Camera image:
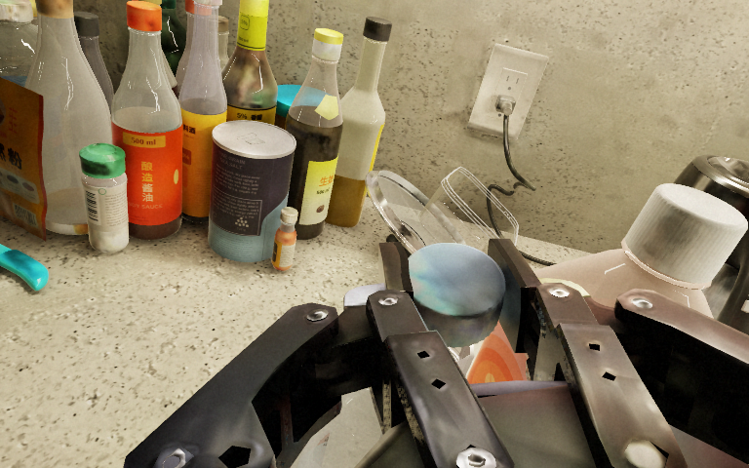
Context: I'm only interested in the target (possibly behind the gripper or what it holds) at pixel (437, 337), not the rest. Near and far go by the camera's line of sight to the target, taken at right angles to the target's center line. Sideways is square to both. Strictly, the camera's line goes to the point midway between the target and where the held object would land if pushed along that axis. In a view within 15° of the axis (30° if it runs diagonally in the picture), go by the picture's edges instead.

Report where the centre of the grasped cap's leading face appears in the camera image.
(448, 306)

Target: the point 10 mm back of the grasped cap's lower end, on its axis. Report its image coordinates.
(451, 285)

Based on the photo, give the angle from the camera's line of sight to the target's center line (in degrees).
49°

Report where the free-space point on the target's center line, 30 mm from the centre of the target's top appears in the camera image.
(465, 267)

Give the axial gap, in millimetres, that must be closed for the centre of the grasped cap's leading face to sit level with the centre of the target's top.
13 mm

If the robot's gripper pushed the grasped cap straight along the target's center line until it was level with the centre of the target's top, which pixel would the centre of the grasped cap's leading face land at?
(436, 336)

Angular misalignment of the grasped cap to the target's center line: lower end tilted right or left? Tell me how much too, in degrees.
Right, 8°

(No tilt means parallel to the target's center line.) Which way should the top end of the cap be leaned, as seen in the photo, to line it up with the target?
Right

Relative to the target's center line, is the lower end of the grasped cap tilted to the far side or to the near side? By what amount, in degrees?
Far side, 13°

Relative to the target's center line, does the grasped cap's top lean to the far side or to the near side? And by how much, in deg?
Near side, 13°
